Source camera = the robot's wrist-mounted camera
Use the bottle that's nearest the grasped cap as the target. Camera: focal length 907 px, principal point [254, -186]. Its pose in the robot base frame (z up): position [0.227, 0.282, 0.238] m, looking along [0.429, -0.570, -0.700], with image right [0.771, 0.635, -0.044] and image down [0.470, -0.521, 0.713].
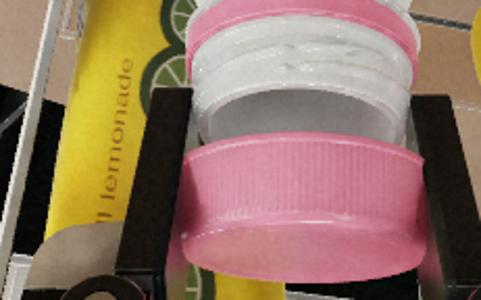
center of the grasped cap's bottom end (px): [302, 175]
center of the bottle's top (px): [300, 134]
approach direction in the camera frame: [0.04, -0.71, 0.70]
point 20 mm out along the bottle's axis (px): [299, 261]
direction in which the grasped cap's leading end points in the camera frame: [0.02, -0.78, 0.62]
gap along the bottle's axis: 7 mm
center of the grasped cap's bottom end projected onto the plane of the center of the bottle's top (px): [303, 133]
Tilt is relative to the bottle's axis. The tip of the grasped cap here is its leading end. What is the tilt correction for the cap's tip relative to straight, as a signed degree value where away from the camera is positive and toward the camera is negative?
+6°
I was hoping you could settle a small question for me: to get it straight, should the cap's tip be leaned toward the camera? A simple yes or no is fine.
No
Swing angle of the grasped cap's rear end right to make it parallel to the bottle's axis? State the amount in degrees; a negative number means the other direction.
-1
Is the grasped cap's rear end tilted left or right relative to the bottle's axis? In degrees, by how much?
1° right
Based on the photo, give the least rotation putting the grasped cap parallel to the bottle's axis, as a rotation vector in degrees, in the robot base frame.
[-4, -5, 0]
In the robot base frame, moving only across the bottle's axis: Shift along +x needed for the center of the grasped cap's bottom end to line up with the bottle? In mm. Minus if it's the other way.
0
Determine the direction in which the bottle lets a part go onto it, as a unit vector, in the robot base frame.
[0.00, 0.00, -1.00]
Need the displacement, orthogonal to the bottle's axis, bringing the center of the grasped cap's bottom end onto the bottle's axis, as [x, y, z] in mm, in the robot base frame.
[-0.3, -0.3, 0.0]
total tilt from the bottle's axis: 6°
